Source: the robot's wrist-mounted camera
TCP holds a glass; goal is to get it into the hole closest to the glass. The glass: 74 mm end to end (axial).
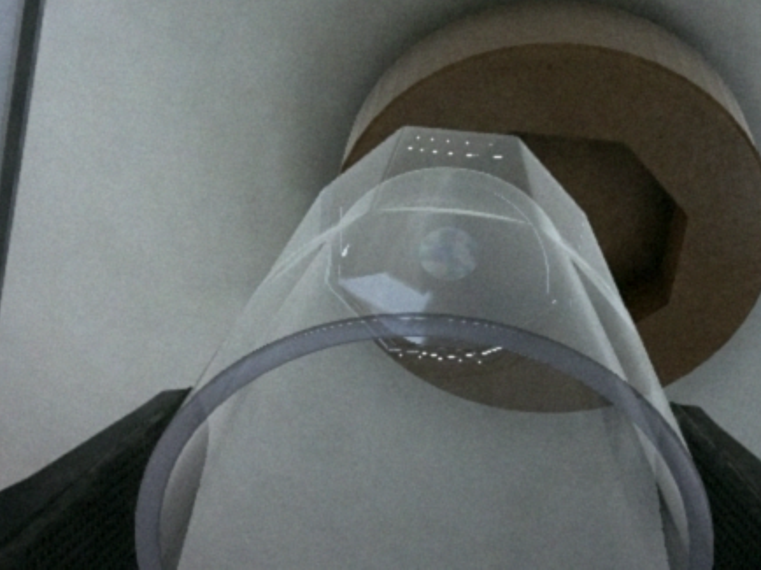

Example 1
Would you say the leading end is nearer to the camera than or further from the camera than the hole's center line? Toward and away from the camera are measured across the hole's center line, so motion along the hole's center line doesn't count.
Nearer
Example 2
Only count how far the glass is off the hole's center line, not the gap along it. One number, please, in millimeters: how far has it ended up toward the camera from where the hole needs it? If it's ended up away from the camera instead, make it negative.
+7.5 mm
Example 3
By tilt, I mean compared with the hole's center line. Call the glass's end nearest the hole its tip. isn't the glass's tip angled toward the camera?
no
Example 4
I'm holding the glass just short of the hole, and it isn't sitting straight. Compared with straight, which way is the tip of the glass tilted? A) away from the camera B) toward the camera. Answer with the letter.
A
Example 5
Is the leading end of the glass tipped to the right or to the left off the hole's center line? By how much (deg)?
1° left
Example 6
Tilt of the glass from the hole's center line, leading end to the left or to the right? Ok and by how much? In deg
1° left
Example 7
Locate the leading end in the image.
x=449, y=250
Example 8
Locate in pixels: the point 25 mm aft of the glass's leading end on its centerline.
x=443, y=326
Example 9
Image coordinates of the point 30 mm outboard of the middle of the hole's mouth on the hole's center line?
x=555, y=353
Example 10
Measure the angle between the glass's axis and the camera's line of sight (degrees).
28
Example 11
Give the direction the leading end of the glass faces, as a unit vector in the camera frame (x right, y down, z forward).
[0.02, -0.39, 0.92]
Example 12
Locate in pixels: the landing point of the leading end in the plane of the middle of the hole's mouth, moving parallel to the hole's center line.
x=452, y=213
